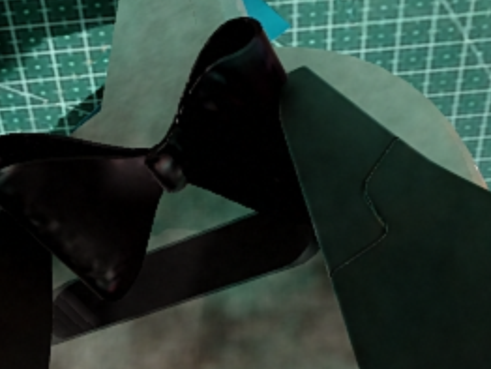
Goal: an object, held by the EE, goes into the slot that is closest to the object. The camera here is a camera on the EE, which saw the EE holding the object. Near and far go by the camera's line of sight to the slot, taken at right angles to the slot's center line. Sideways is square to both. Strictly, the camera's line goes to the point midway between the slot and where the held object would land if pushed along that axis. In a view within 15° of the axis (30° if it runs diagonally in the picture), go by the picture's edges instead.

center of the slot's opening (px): [173, 274]
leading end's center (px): [217, 245]
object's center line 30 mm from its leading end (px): [119, 117]
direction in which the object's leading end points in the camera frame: [0.50, 0.72, 0.47]
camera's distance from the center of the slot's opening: 14.5 cm
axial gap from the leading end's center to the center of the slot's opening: 3.1 mm
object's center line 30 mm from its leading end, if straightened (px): [118, 127]
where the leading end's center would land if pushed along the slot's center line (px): [226, 256]
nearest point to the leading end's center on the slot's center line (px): [163, 264]
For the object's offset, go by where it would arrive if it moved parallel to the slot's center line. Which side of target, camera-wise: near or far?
Near.
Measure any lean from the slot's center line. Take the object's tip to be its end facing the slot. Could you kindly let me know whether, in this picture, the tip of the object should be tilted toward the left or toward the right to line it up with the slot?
The tip should be tilted toward the right.
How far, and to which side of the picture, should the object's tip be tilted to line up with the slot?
2° to the right
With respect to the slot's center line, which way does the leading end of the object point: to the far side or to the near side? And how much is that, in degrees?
near side, 3°
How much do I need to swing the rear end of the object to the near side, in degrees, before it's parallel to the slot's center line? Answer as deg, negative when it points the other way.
3
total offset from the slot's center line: 9.7 mm
